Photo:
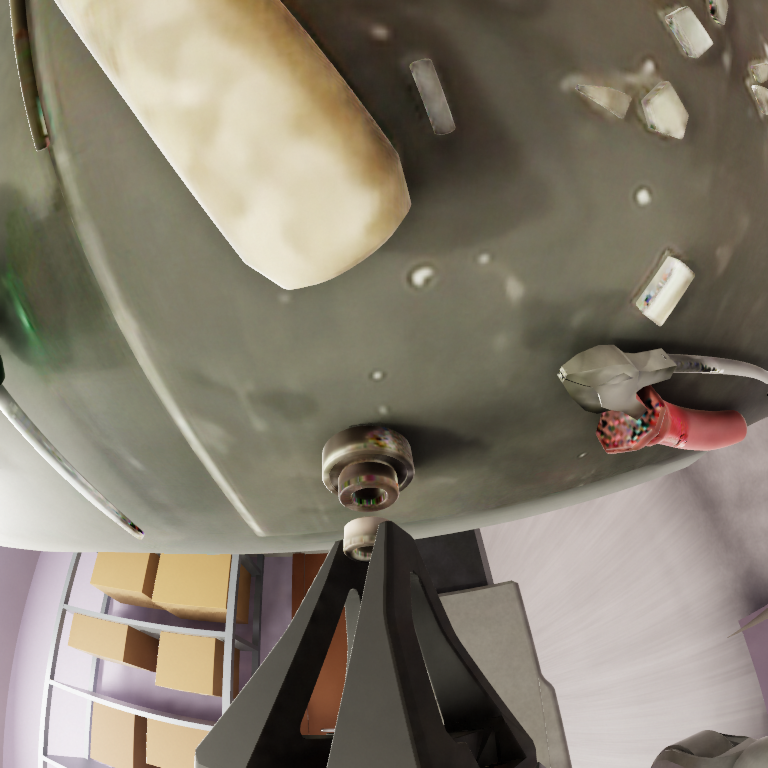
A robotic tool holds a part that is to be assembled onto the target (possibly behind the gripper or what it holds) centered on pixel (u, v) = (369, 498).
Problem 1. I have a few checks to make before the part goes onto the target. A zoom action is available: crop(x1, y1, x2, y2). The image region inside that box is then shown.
crop(310, 450, 420, 560)
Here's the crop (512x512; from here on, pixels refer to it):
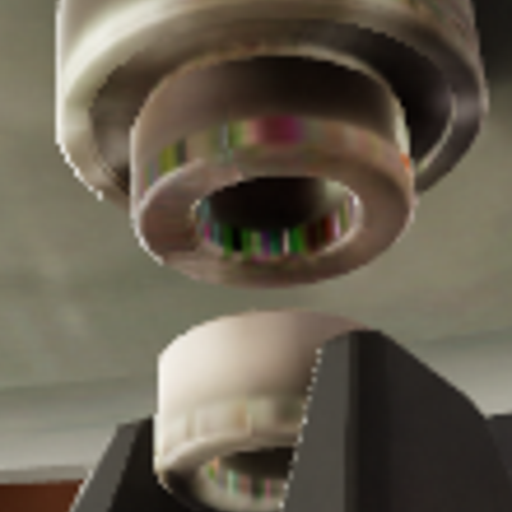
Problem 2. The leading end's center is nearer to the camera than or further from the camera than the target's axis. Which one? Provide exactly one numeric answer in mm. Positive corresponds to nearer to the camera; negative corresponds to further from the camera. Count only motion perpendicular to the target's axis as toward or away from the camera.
-2.8
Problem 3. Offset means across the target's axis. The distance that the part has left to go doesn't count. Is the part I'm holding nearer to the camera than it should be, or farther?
It's farther than it should be.
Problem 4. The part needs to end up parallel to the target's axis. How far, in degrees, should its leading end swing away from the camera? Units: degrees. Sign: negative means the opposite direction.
-1.1
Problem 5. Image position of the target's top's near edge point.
[269, 147]
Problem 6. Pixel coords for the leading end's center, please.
[283, 361]
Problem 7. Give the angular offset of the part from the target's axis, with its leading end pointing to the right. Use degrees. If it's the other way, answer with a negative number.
3.8
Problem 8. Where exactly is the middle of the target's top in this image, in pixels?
[276, 226]
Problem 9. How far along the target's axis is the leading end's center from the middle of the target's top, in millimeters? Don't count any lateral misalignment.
8.8 mm
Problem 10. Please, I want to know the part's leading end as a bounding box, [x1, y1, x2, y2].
[159, 301, 406, 414]
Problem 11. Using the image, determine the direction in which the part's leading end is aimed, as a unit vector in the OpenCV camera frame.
[-0.03, -0.65, 0.76]
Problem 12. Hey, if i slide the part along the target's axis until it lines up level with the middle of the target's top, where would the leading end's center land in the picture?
[273, 248]
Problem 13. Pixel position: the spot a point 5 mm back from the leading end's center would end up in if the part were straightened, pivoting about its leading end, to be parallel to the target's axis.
[289, 429]
